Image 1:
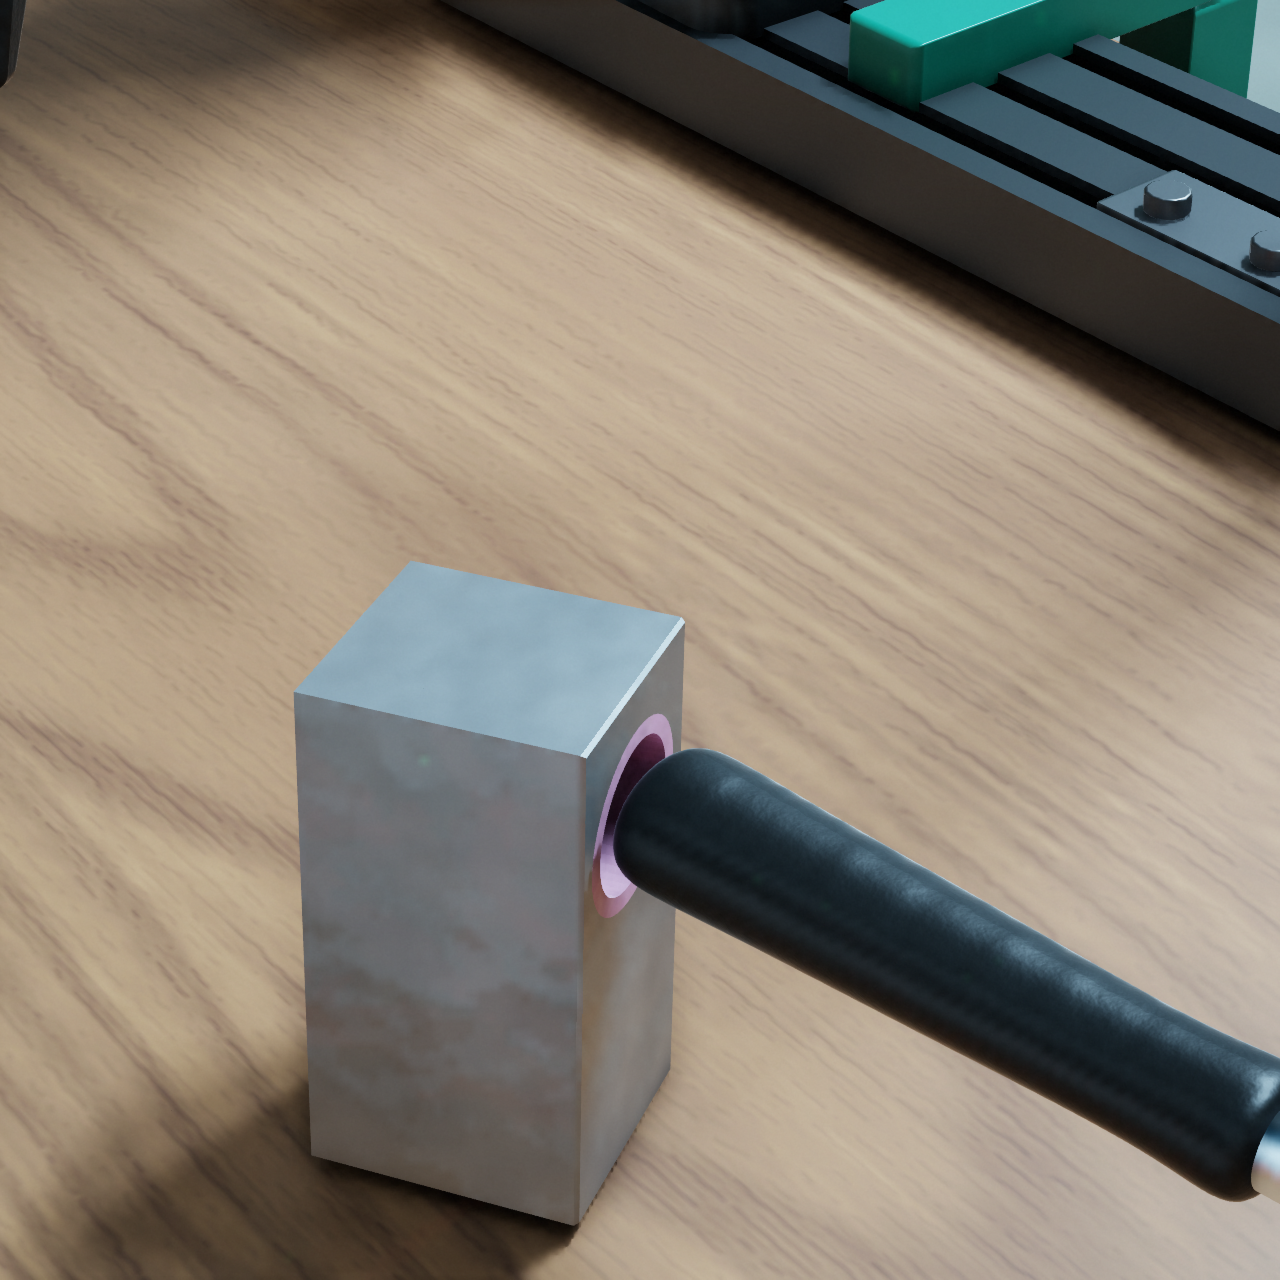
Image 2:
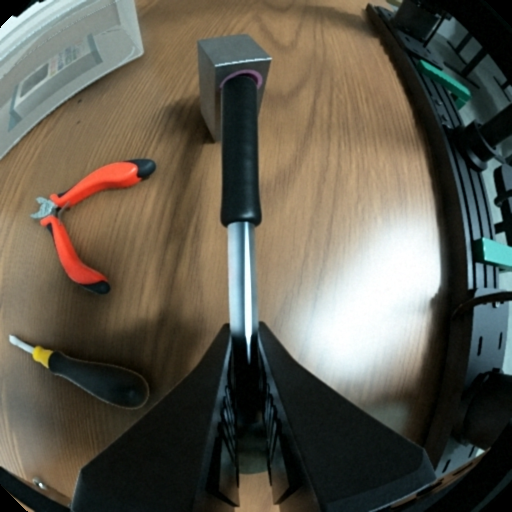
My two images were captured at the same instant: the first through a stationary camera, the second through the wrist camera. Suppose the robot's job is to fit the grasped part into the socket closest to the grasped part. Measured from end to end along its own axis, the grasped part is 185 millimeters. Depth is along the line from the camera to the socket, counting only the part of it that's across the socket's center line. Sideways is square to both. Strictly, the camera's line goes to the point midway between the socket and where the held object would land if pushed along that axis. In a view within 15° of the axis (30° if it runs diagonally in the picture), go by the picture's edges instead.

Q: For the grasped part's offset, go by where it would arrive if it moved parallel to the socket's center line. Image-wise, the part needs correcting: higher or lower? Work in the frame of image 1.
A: Lower

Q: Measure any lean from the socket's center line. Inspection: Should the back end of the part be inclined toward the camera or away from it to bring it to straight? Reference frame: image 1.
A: The back end should be inclined 17.5° away from the camera.

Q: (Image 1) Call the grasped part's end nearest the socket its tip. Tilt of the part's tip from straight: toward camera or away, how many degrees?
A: Away, 17.5°

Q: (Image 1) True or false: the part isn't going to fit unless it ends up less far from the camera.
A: False

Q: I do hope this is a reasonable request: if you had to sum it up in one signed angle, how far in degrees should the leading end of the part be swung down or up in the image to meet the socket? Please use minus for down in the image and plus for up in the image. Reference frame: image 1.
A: -13.2°
